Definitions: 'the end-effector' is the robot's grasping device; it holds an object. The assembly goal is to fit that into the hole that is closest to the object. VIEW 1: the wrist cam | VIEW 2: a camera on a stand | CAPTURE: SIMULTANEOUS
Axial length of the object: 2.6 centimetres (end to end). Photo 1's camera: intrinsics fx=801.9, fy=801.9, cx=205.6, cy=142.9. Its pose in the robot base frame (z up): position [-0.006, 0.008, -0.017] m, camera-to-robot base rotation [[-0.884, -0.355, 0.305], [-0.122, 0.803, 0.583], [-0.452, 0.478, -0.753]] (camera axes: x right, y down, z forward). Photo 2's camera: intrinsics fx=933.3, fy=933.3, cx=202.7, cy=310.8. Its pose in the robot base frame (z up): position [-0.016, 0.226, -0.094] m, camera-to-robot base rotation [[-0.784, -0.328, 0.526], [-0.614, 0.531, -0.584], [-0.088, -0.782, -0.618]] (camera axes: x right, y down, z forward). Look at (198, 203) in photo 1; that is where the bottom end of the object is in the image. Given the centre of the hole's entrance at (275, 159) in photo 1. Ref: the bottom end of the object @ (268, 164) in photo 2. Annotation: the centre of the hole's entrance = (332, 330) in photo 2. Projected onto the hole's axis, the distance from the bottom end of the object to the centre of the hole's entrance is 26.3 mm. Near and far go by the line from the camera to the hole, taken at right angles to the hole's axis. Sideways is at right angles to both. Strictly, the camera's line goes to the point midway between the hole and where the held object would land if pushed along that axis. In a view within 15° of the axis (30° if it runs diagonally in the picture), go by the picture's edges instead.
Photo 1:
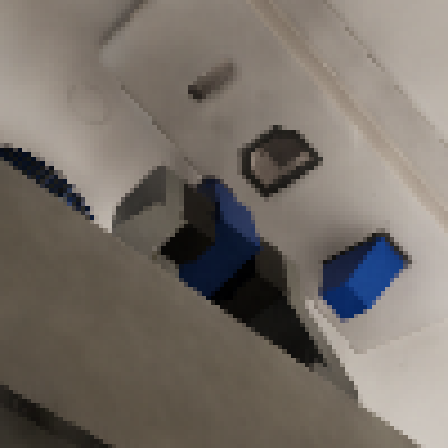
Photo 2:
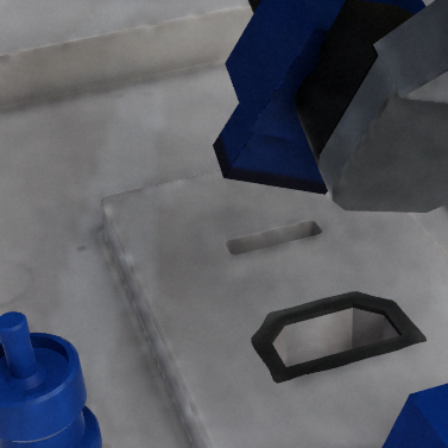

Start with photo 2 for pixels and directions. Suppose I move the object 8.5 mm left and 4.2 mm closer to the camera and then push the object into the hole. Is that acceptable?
Not yet. That move goes the wrong way. Tilt the object's tail end 31° left and 10° farther from the camera, pivoting on its leading end. Move the object 8.5 mm right and 4.2 mm closer to the camera. Then guide it straight in.
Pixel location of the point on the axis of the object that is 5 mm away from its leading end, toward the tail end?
(286, 138)
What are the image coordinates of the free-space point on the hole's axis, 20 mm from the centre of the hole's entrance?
(332, 218)
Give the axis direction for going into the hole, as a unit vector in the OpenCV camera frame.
[0.09, 0.78, 0.62]
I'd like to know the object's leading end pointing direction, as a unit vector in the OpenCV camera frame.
[-0.43, 0.58, 0.69]
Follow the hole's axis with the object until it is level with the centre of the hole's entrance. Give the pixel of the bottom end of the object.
(275, 314)
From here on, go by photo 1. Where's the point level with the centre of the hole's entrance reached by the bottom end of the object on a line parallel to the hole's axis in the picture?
(243, 151)
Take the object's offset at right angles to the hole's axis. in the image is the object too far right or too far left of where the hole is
too far left
